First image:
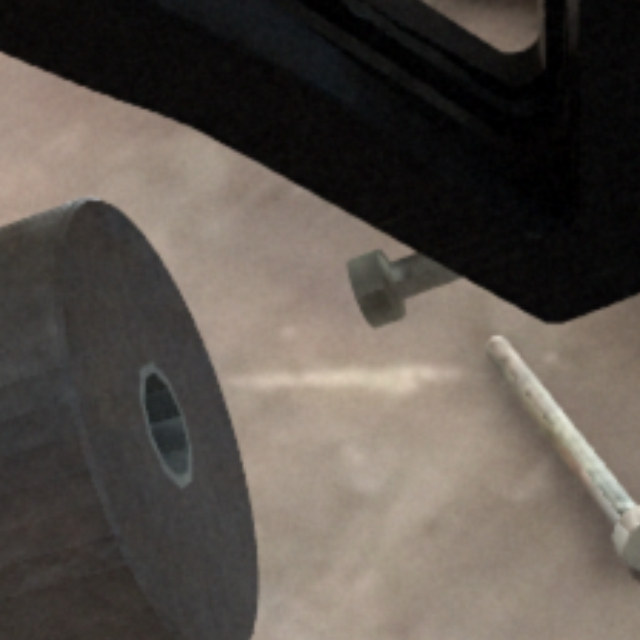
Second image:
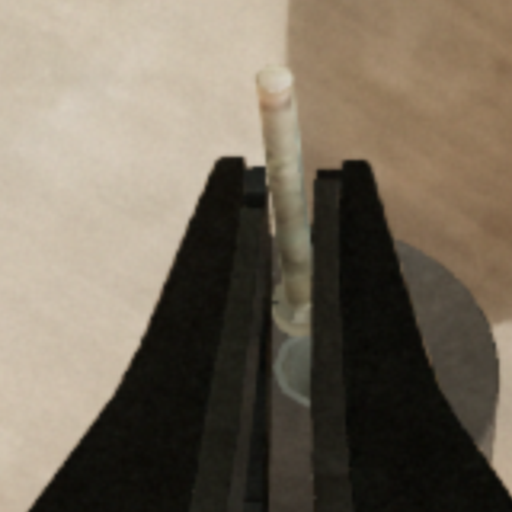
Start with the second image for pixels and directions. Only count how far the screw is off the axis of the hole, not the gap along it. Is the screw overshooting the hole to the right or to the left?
left
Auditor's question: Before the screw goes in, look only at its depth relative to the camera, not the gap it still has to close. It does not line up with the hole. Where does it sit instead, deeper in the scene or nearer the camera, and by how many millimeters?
Nearer the camera, 6.2 mm
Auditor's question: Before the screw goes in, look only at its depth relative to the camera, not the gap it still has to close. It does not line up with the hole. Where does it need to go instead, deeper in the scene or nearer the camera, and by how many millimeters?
Deeper in the scene, 6.2 mm
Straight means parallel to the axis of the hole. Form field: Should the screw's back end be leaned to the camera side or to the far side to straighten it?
The back end should be leaned 2° to the far side.
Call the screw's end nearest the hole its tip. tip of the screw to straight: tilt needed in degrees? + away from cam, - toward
-2°
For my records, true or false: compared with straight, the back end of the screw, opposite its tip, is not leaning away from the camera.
True
